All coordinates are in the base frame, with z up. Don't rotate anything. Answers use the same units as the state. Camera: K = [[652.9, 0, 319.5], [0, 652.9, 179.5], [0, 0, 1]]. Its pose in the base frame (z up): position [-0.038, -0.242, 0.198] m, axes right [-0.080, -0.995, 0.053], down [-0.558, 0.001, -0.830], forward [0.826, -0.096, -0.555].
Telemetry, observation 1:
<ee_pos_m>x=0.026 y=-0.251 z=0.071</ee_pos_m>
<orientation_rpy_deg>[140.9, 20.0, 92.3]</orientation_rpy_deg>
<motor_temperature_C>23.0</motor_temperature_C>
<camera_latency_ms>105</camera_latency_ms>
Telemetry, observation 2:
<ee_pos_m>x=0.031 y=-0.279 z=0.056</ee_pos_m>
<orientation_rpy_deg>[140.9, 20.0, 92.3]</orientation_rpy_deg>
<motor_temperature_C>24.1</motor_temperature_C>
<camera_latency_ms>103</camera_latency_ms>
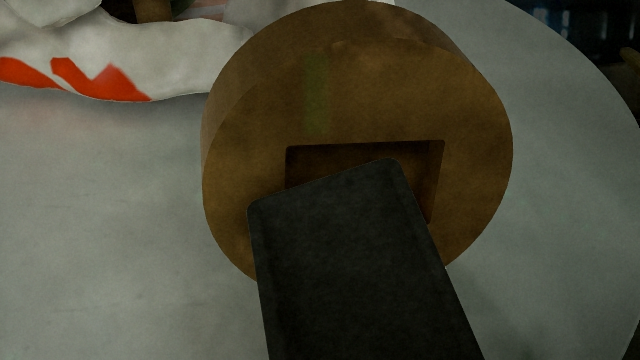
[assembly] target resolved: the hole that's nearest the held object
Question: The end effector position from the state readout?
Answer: x=0.031 y=-0.279 z=0.056
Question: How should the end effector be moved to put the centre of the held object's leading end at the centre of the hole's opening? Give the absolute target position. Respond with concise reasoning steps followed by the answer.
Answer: Now at x=0.031 y=-0.279 z=0.056
Move by x=0.008 y=-0.011 z=0.003
x: 0.031 + 0.008 = 0.039
y: -0.279 - 0.011 = -0.290
z: 0.056 + 0.003 = 0.059
=> x=0.039 y=-0.290 z=0.059
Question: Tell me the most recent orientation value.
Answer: [140.9, 20.0, 92.3]
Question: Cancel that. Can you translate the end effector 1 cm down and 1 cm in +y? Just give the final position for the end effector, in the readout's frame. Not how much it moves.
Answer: x=0.031 y=-0.269 z=0.046
